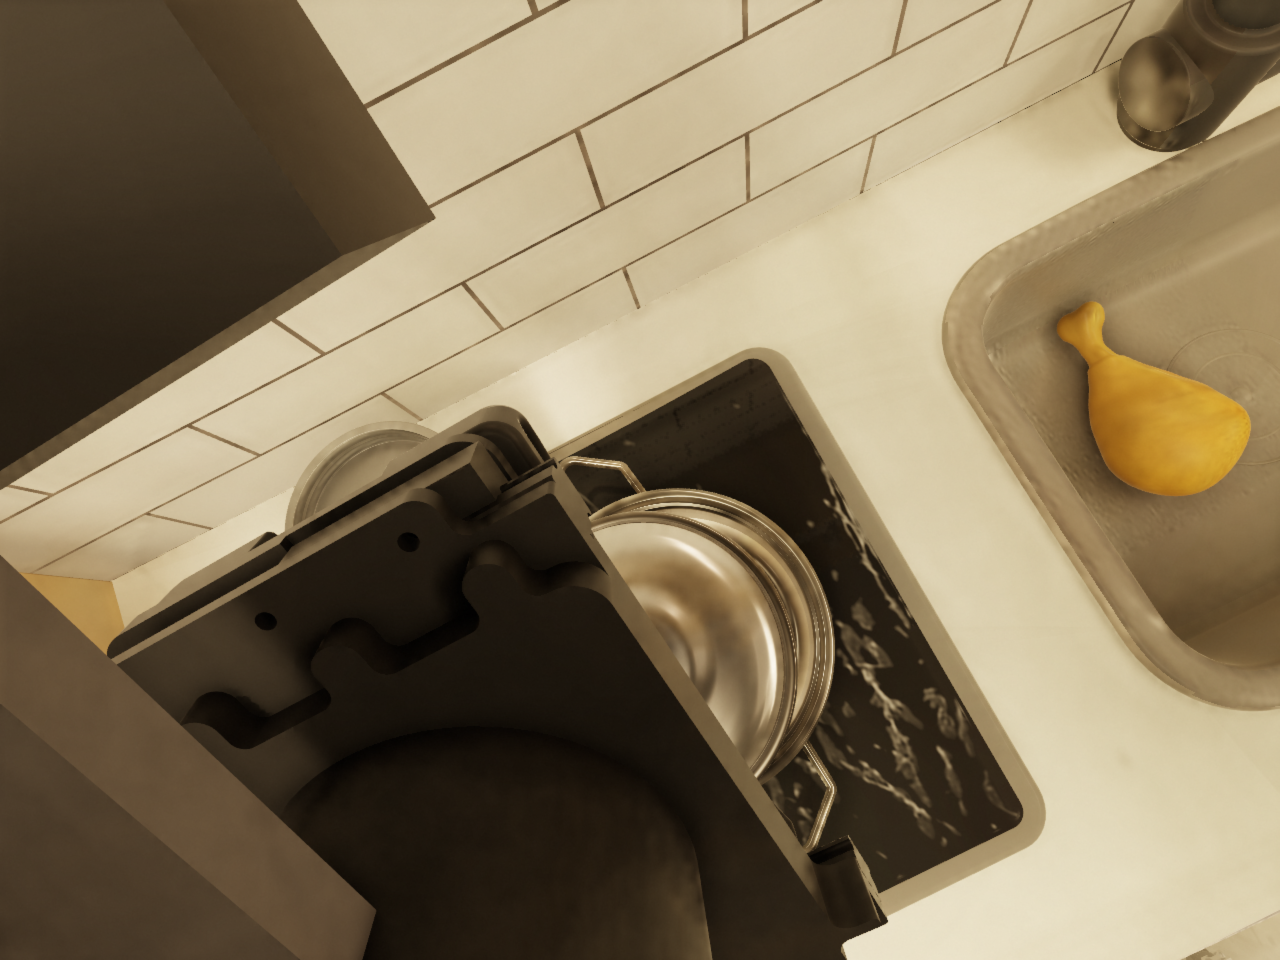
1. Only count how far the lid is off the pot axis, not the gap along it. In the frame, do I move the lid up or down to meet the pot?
up
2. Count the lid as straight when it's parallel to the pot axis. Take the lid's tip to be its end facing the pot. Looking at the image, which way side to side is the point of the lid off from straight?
Right
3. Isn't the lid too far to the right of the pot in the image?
No
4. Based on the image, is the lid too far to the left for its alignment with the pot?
Yes
